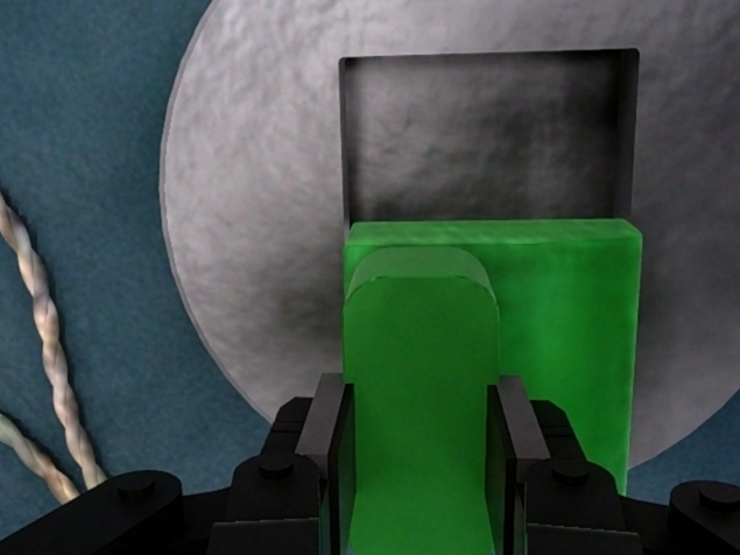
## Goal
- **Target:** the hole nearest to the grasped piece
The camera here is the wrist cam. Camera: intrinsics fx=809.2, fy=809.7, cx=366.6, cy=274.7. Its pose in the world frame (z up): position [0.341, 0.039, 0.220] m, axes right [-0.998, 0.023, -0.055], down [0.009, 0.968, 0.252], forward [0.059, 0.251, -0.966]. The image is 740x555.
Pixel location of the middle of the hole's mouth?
[485, 205]

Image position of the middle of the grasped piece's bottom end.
[485, 351]

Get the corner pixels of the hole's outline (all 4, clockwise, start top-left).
[338, 56], [640, 48], [623, 344], [347, 345]

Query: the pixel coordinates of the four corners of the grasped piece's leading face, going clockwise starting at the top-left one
[352, 220], [625, 217], [610, 474], [358, 472]

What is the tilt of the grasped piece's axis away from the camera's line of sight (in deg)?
21 degrees

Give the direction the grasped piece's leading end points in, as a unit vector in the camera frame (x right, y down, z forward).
[0.06, -0.25, 0.97]

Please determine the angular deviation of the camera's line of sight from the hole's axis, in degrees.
11 degrees

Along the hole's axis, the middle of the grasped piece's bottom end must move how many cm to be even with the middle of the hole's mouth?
Hard to tell from nearly end-on: roughly 0.00 to 1.00 cm. A look from the side would help.

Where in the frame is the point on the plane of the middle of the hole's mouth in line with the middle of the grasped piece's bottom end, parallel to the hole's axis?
[484, 349]

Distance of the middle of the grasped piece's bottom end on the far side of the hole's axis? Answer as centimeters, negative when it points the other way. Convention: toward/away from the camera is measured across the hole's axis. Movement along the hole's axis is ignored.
3.38

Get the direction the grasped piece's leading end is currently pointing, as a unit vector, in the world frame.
[0.00, 0.00, -1.00]

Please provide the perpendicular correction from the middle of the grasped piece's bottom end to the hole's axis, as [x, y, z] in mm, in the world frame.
[0.2, -35.6, 0.0]

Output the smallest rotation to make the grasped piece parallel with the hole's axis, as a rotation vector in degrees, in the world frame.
[0, 0, 0]

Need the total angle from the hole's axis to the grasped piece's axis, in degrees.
0 degrees
